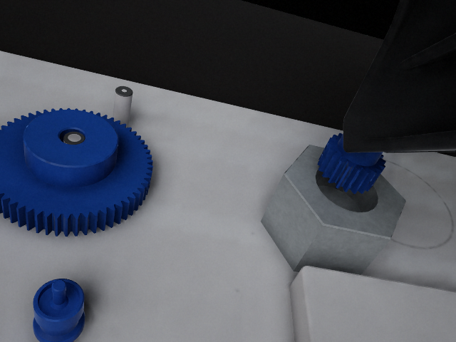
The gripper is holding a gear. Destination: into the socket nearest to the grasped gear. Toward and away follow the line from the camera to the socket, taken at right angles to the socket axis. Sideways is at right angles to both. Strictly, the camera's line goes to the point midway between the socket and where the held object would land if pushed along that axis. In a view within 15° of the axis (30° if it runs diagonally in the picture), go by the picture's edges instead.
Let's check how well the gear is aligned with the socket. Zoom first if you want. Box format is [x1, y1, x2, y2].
[280, 100, 430, 250]
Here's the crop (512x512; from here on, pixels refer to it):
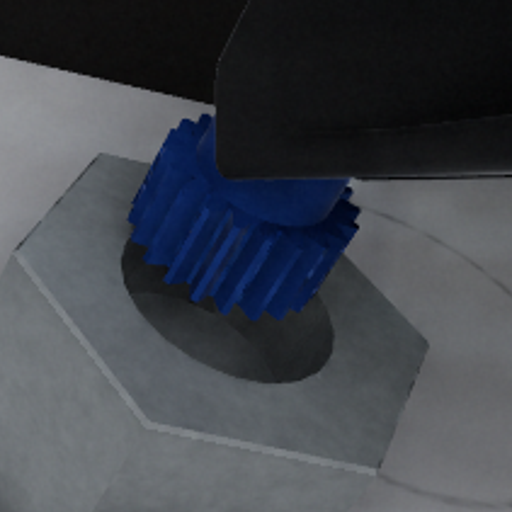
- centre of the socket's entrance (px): [227, 296]
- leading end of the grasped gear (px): [220, 249]
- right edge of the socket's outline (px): [330, 357]
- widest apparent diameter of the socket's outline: 233 px
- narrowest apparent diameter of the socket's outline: 133 px
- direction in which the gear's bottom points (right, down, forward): [-0.25, 0.72, 0.64]
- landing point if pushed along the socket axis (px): [204, 276]
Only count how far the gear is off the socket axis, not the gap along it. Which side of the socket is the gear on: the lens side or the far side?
the far side
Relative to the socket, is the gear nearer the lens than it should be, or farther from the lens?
Farther
